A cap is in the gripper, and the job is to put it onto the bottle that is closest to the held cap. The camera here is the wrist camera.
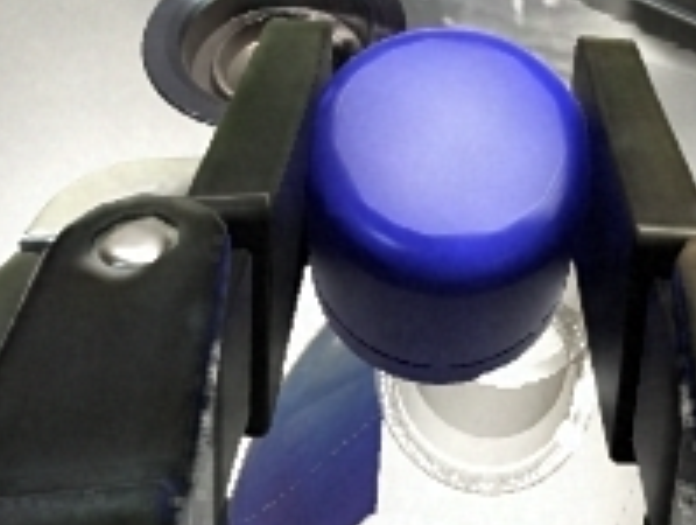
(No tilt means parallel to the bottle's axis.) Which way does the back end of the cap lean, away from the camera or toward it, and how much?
Toward the camera, 4 degrees.
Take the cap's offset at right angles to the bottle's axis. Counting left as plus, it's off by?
7.9 mm
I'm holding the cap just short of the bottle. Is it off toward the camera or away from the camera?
It's off toward the camera.
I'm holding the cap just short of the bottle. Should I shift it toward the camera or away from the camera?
I should shift it away from the camera.
